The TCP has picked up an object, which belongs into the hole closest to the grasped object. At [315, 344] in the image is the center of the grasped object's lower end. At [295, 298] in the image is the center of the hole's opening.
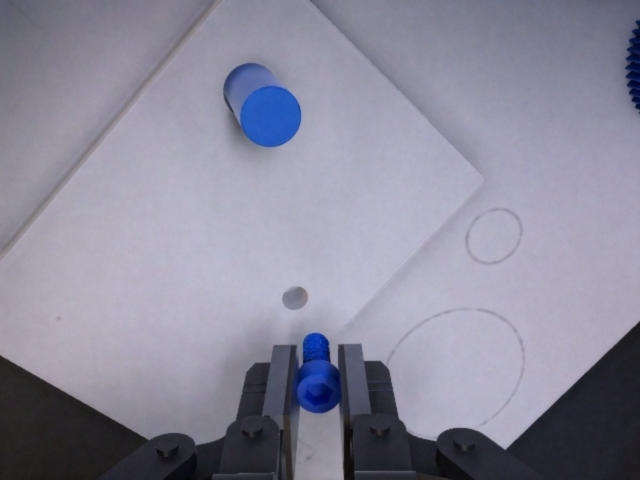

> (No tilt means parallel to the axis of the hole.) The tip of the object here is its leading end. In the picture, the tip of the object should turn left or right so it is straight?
left
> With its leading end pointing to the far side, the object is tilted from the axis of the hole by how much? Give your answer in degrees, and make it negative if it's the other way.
6
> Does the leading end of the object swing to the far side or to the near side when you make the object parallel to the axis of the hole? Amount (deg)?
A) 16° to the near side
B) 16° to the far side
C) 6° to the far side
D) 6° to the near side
D
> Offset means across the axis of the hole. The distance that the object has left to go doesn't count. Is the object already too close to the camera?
No
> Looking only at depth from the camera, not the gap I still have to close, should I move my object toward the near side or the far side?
Toward the near side.
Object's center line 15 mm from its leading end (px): [317, 368]
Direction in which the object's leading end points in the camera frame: [-0.04, -0.35, 0.94]
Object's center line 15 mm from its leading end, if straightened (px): [326, 370]
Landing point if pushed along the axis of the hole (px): [299, 304]
